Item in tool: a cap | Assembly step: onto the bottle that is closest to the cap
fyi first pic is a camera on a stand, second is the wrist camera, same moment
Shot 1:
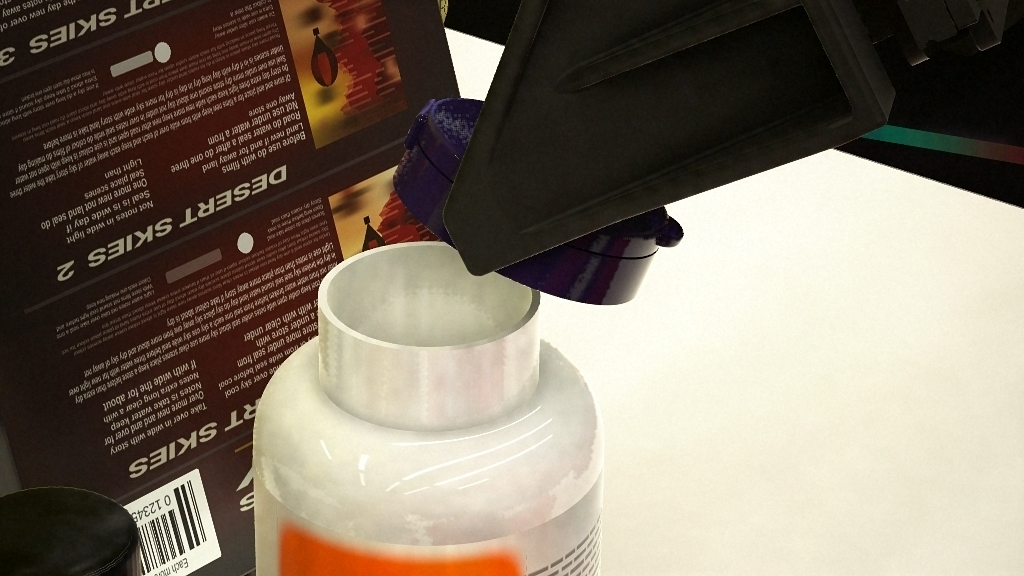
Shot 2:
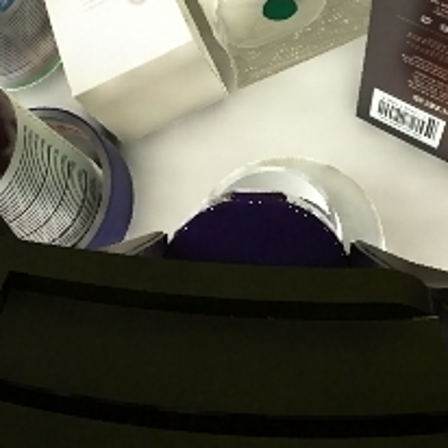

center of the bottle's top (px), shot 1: (429, 294)
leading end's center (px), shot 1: (516, 233)
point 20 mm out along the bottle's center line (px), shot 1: (429, 194)
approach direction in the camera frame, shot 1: [-0.02, 0.87, 0.49]
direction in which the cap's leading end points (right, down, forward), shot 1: [-0.42, 0.84, 0.33]
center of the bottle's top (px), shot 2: (267, 230)
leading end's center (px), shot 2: (256, 276)
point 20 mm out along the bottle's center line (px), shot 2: (252, 215)
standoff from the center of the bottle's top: 13.8 mm
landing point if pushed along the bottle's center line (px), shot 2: (266, 282)
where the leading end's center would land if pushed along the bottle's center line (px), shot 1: (514, 302)

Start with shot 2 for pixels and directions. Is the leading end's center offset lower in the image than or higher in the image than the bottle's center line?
lower

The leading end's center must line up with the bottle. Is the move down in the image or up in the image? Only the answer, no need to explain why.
up

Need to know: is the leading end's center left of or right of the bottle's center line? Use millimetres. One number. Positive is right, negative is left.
-0.4

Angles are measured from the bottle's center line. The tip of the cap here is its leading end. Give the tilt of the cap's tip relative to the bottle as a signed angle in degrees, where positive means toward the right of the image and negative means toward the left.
-10°

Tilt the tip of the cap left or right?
Right

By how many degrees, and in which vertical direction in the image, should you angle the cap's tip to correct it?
23° down

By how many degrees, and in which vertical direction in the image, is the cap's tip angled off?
23° up

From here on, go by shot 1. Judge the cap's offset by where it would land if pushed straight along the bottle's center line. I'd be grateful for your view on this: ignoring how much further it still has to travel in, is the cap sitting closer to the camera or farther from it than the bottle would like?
closer

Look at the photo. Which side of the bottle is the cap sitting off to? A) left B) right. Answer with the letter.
B
